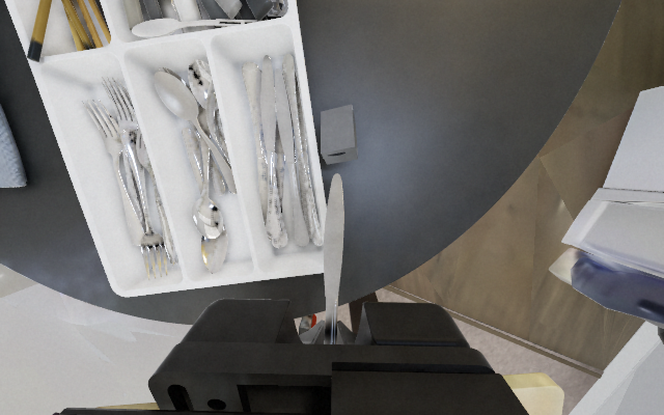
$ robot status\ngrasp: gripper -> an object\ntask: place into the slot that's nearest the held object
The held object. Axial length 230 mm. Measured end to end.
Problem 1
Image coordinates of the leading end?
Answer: [336, 173]
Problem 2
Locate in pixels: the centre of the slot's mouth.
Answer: [336, 154]
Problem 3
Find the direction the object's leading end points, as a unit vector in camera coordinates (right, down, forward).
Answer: [0.04, -0.93, 0.37]
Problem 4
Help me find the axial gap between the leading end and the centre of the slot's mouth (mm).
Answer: 19 mm
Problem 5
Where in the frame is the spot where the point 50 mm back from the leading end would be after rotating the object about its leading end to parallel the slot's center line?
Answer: [338, 221]
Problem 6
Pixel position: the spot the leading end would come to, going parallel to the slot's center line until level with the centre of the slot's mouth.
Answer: [336, 157]
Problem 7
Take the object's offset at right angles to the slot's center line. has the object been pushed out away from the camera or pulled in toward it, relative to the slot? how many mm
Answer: pushed out away from the camera, 6 mm
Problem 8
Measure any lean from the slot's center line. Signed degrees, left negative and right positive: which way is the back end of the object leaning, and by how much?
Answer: -3°
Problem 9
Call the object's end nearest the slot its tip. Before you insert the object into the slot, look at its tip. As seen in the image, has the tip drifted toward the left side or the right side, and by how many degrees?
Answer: The right side, 3 degrees
